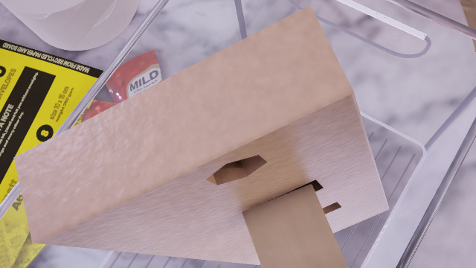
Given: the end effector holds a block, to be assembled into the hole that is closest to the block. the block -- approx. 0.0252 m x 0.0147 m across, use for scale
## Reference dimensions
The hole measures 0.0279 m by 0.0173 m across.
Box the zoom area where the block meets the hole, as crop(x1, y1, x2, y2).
crop(190, 108, 350, 268)
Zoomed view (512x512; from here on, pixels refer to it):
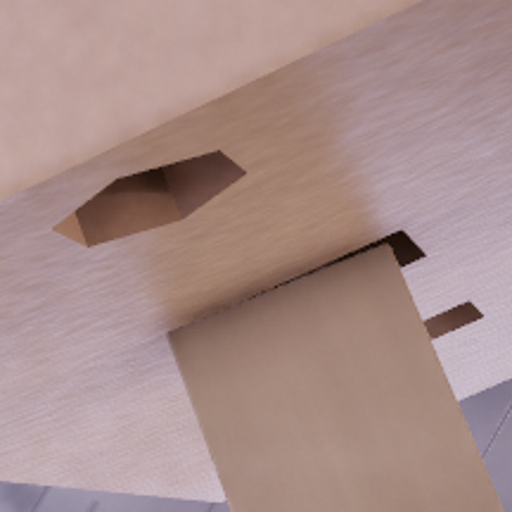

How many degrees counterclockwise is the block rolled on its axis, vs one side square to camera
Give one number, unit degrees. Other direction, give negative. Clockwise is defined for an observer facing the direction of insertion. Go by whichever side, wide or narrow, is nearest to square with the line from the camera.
1

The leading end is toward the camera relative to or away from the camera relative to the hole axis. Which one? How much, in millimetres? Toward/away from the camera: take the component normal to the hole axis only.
toward, 4.5 mm

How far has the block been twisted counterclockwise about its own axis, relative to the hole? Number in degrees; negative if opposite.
-8

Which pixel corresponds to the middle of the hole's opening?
[300, 294]

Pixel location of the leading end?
[283, 300]

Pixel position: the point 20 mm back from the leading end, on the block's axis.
[353, 477]

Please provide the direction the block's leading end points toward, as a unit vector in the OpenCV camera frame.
[-0.34, -0.87, 0.36]

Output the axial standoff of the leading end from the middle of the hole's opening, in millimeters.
0.9 mm

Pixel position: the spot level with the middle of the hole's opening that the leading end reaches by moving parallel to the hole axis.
[280, 293]

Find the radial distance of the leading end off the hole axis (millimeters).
4.9 mm
